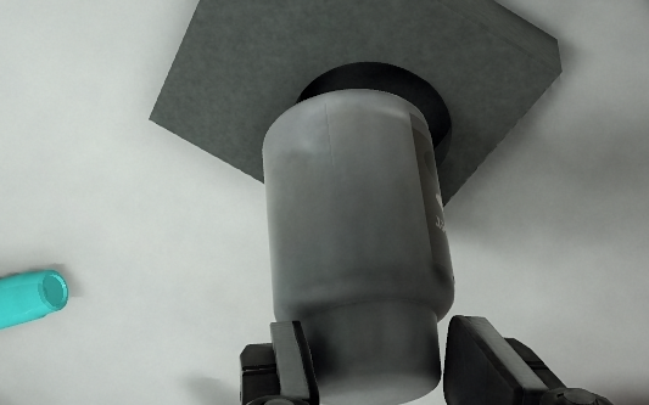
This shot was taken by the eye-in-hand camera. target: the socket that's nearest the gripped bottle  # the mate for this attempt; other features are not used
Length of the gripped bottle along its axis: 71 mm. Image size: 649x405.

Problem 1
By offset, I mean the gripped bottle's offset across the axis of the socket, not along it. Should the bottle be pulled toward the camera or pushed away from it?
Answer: pushed

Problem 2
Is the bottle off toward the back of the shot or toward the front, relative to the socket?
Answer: Toward the front

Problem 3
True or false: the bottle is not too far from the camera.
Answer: True

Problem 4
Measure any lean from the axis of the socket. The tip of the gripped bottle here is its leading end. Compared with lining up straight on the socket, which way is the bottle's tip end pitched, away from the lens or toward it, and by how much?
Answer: Toward the lens, 20°

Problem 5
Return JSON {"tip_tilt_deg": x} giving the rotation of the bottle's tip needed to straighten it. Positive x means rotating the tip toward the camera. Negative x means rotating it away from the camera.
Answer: {"tip_tilt_deg": -20}

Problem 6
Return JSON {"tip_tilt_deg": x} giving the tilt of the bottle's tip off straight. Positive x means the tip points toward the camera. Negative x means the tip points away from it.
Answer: {"tip_tilt_deg": 20}

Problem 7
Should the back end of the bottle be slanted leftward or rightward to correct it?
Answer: It should be slanted leftward.

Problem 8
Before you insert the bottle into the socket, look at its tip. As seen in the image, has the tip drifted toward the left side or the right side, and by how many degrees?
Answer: The left side, 18 degrees

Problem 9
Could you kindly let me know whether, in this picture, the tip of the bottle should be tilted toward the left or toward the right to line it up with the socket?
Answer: The tip should be tilted toward the right.

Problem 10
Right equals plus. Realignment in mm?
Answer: 6.2 mm

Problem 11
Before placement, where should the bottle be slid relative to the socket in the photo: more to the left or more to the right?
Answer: It should be slid more to the right.
